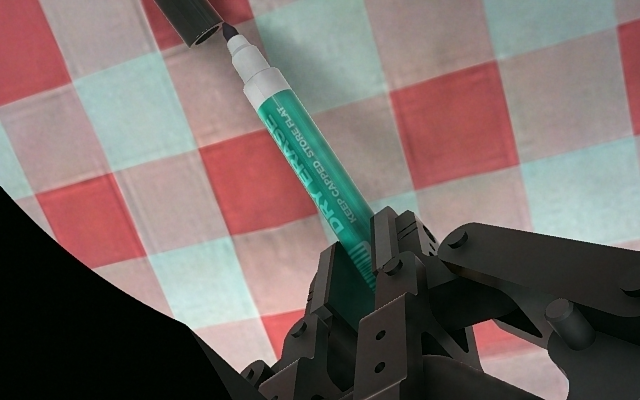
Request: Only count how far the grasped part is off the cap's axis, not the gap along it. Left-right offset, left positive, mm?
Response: -7 mm
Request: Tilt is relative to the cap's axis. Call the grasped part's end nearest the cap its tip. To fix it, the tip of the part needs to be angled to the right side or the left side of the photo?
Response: It needs to be angled to the left side.
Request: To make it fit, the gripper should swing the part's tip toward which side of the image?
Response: Left
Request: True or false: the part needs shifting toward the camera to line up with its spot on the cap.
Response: False
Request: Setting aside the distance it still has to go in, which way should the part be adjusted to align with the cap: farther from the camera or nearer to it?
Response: Farther
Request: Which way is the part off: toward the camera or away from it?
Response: Toward the camera, 4 mm.
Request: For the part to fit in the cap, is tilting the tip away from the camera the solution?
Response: No
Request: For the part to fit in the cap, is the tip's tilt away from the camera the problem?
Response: Yes
